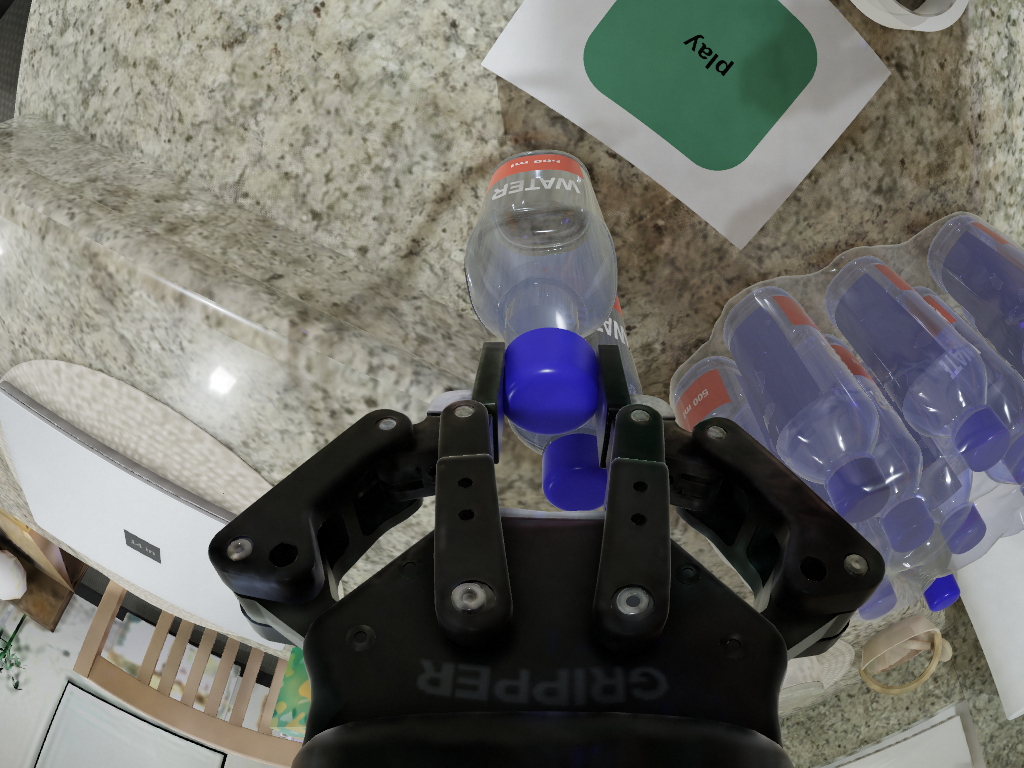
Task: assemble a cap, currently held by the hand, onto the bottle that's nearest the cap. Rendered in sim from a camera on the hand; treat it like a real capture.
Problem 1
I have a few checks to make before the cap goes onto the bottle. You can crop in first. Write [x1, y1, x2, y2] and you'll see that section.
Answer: [480, 280, 640, 440]
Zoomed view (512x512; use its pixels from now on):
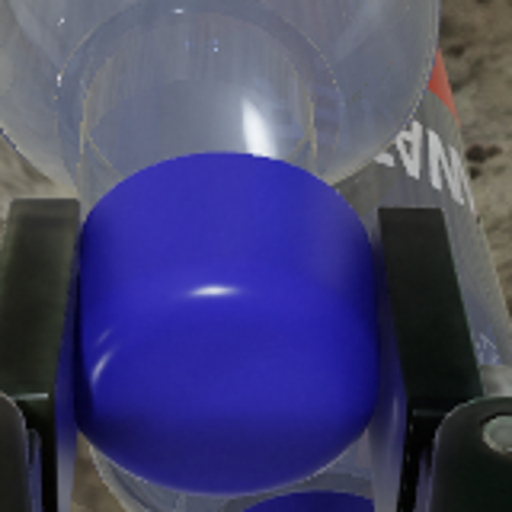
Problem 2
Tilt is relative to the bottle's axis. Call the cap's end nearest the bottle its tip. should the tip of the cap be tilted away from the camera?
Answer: yes
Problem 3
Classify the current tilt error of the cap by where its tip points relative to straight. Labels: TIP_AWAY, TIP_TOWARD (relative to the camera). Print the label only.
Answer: TIP_TOWARD
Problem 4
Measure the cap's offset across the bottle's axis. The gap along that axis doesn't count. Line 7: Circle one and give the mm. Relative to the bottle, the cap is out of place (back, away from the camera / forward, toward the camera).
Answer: Back, away from the camera, 5.9 mm
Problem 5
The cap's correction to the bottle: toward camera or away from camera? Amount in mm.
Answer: Toward camera, 5.9 mm.
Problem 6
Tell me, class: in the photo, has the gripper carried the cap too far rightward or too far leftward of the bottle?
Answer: It has carried it too far rightward.
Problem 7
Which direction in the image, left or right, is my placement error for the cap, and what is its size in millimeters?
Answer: Right, 2.6 mm
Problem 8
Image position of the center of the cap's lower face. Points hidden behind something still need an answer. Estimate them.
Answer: (222, 270)
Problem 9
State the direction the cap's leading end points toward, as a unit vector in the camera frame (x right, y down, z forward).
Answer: [0.05, -0.69, 0.73]
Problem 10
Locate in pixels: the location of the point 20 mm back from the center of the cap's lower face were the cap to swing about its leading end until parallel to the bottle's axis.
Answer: (224, 393)
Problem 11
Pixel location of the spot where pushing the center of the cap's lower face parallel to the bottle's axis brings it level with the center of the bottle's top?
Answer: (222, 234)
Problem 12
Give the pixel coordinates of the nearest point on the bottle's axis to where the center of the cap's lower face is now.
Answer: (196, 222)
